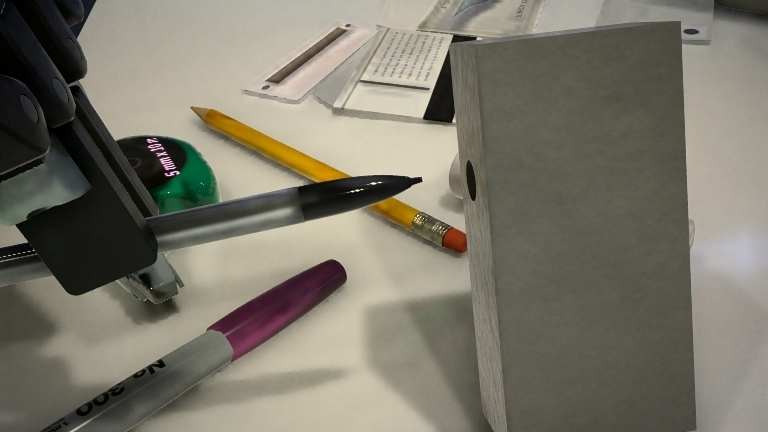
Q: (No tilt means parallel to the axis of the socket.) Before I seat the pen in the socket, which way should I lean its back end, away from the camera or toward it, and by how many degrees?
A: Toward the camera, by 2 degrees.
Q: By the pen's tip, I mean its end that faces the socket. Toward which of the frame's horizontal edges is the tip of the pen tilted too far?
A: Toward the top edge
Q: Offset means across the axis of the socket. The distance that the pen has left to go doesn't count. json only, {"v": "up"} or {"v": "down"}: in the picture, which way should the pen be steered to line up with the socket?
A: {"v": "down"}
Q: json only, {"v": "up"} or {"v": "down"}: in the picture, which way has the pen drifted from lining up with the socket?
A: {"v": "up"}
